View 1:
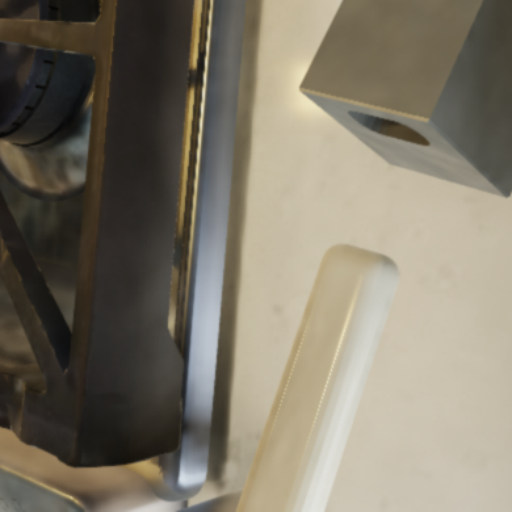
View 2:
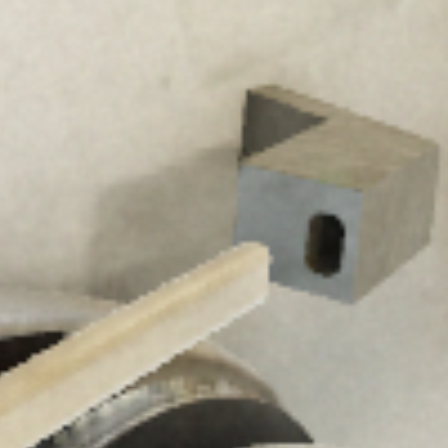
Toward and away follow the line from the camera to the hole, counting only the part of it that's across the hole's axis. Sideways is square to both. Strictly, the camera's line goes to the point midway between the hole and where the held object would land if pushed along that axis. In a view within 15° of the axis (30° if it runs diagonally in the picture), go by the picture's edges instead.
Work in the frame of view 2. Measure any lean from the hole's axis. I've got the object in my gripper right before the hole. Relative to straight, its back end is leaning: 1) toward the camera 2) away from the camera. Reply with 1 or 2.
2
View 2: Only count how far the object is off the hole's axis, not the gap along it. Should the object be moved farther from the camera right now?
No
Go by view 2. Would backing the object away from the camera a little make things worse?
Yes
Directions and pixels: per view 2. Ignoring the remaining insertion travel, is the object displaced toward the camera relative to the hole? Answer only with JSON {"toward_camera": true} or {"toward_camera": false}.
{"toward_camera": false}
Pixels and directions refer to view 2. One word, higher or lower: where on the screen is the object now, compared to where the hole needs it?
higher
